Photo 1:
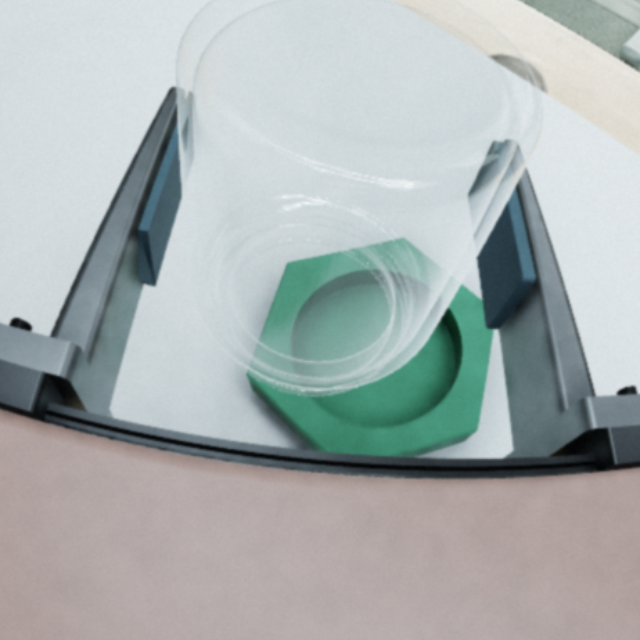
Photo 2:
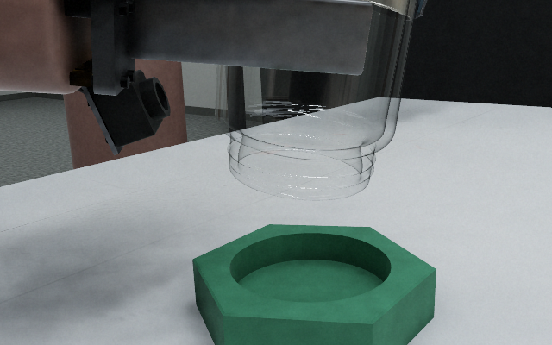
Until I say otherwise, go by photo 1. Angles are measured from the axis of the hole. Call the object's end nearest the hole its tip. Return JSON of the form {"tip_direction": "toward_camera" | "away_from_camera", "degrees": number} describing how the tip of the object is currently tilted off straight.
{"tip_direction": "toward_camera", "degrees": 7}

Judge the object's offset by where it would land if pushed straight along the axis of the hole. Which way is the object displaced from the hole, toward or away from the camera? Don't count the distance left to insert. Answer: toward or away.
toward

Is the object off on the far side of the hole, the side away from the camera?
No

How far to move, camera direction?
3 mm away from the camera.

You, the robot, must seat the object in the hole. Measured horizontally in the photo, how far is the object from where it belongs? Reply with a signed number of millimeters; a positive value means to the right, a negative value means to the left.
-25 mm

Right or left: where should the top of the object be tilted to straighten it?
left

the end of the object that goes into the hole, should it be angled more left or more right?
right

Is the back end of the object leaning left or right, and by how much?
Right, 6°
